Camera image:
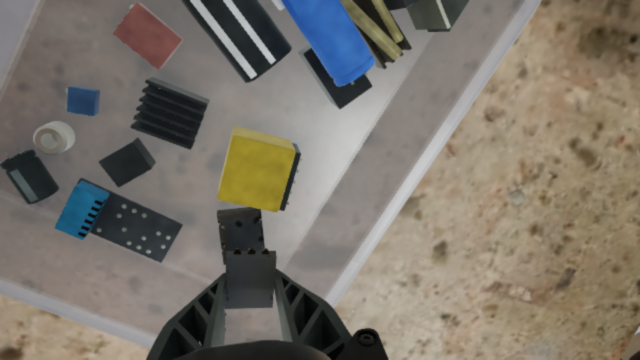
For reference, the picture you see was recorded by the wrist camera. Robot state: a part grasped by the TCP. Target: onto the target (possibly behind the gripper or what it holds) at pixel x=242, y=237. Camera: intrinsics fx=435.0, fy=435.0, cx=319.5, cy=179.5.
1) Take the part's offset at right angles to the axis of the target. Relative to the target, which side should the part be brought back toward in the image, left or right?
Left

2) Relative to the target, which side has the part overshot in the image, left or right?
Right

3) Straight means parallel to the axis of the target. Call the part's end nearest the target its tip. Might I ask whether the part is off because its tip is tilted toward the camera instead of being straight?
Yes

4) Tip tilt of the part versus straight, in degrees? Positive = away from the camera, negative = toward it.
-7.3°

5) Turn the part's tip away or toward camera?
away

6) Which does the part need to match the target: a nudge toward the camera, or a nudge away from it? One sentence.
It needs a nudge toward the camera.

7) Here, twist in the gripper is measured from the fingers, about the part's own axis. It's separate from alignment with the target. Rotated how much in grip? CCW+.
-5.9°

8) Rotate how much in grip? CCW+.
+5.9°

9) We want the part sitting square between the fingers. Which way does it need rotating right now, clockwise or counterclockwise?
It needs rotating counterclockwise, by 5.9°.

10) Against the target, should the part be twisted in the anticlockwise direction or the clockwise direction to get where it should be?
anticlockwise
